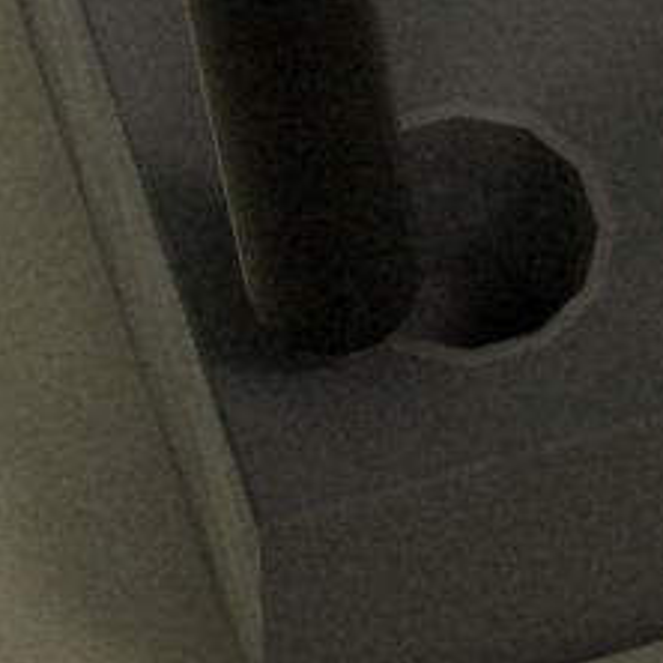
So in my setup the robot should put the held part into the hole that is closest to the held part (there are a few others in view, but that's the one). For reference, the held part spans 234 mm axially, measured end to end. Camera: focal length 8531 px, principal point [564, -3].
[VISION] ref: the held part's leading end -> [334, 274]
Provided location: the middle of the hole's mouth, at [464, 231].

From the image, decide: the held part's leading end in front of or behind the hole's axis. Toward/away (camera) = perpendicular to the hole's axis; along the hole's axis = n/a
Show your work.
Lower end at [334, 274], hole at [464, 231]
Gap along the axis ≈ 5.9 mm
Pushed straight in, it lands at [335, 332]
Its miss has a component of 99.8 px toward the viewer
Scale that way ≈ 17.75 px/mm
Offset = 99.8 / 17.75 = 5.6 mm
Final answer: In front
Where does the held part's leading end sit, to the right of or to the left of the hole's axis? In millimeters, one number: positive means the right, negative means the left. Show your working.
Lower end at [334, 274], hole at [464, 231]
Gap along the axis ≈ 5.9 mm
Pushed straight in, it lands at [335, 332]
Its miss has a component of 130.2 px to the left
Scale that way ≈ 20.26 px/mm
Offset = 130.2 / 20.26 = 6.4 mm
Final answer: -6.4
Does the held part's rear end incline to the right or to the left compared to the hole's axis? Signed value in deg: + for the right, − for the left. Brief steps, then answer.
Lower end at [334, 274]
20 mm back along its center line: [299, 96]
If it were straight, that would be at [330, 66]
The difference has a component of 30.4 px to the left
At about 21.5 px/mm, that's 30.4 / 21.5 = 1.4 mm
Its rear end leans asin(1.4 / 20) = 4° that way, so its lower end points to the right
Final answer: -4
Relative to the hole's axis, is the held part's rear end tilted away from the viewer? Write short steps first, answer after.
Lower end at [334, 274]
20 mm back along its center line: [299, 96]
If it were straight, that would be at [330, 66]
The difference has a component of 28.5 px toward the viewer
At about 18.57 px/mm, that's 28.5 / 18.57 = 1.5 mm
Its rear end leans asin(1.5 / 20) = 4° that way, so its lower end points away from the viewer
Final answer: No
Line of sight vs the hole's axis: 29°
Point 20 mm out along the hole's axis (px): [466, 26]
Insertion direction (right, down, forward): [-0.01, 0.51, 0.86]
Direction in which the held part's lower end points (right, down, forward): [0.06, 0.44, 0.89]
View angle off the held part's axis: 25°
